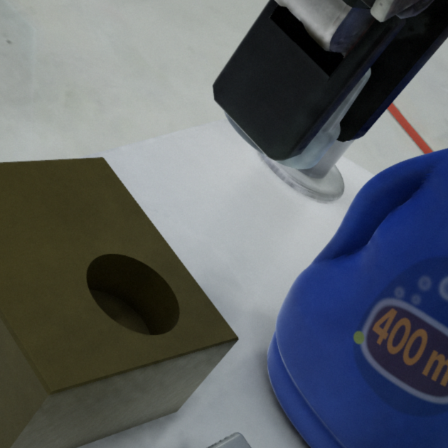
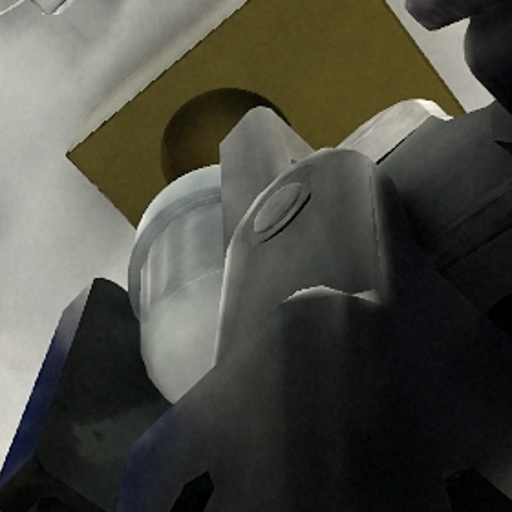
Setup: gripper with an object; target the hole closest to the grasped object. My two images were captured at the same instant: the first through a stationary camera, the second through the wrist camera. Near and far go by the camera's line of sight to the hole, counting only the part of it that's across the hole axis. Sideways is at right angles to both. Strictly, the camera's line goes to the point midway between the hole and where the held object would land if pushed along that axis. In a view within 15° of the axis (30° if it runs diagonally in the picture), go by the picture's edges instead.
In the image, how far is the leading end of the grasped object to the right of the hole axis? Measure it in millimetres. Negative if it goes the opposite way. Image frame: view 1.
2.6
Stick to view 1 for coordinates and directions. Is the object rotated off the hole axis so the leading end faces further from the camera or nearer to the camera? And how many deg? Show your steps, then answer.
Leading end at (269, 129)
10 mm back along its center line: (296, 94)
If it were straight, that would be at (296, 94)
The difference has a component of 0.2 px nearer to the camera
At about 1.81 px/mm, that's 0.2 / 1.81 = 0.1 mm
Its tail end leans asin(0.1 / 10) = 1° that way, so its leading end points further from the camera
Final answer: 1 degree further
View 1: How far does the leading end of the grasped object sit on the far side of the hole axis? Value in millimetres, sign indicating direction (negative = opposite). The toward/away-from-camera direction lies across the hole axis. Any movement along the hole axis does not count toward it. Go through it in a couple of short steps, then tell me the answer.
View 1: leading end at (269, 129), hole at (133, 293)
View 2: leading end at (232, 255), hole at (228, 156)
Let g be the gap along the axis, d the offset away from view 1's camera, and s the offset to the right in view 1
s ≈ 2.6 mm
In view 1 it looks 44.7 mm out along the axis: 0.8 g + 0.6 d = 44.7
In view 2 it looks 12.5 mm out along the axis: 0.3 g + 0.87 d - 0.39 s = 12.5
Solving: g = 59.7 mm, d = -5.0 mm
Final answer: -5.0
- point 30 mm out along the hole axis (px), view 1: (195, 209)
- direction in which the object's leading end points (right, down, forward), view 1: [-0.51, 0.70, 0.50]
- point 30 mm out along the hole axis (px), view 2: (231, 213)
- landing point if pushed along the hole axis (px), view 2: (226, 125)
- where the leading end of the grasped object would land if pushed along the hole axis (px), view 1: (134, 310)
